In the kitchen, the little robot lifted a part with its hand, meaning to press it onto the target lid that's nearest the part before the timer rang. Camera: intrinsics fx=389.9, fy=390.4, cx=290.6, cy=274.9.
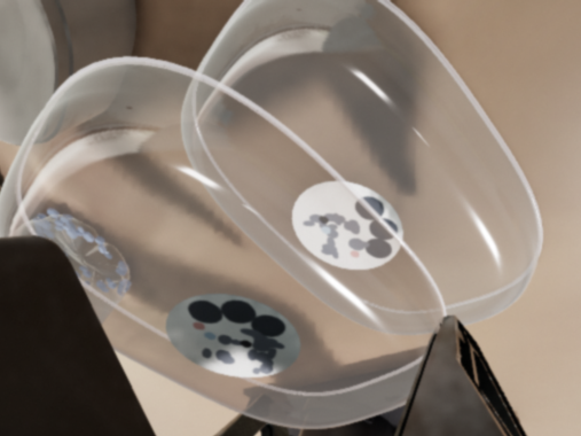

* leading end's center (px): (247, 284)
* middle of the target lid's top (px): (344, 230)
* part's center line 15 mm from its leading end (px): (238, 320)
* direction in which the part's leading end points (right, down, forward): [0.11, -0.69, 0.71]
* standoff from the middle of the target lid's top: 28 mm
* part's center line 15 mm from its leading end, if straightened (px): (227, 320)
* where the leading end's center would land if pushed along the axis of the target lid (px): (279, 228)
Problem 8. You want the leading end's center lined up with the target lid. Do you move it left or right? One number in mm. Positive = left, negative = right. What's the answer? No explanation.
-21
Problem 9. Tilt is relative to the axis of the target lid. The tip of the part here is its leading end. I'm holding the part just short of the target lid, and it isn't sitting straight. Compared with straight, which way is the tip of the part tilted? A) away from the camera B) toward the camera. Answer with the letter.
A
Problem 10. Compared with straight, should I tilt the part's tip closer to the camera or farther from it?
Closer to the camera.
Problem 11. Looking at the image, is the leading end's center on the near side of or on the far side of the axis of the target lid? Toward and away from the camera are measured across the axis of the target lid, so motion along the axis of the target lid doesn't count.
far side
